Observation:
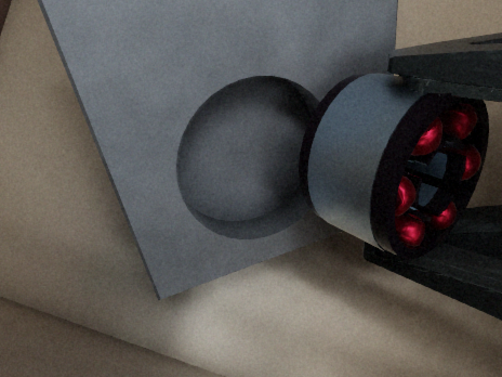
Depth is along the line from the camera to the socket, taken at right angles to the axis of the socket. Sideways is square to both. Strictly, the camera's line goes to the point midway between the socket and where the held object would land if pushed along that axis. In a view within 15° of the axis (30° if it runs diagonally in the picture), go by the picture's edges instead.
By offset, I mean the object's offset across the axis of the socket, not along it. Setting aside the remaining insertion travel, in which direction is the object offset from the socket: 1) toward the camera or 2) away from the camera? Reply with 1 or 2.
2
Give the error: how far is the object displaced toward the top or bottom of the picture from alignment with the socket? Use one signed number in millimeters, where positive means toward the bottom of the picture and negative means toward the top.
-15 mm
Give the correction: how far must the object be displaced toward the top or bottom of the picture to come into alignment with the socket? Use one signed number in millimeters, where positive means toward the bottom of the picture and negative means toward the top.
+15 mm
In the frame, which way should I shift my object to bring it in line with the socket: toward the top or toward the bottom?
bottom
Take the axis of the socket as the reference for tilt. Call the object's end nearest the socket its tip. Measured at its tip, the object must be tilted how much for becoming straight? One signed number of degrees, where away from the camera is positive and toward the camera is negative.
+10°
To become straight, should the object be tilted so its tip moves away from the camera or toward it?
It should be tilted so its tip moves away from the camera.
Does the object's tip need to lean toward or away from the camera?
It needs to lean away from the camera.
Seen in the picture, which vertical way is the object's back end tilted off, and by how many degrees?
Up, 11°
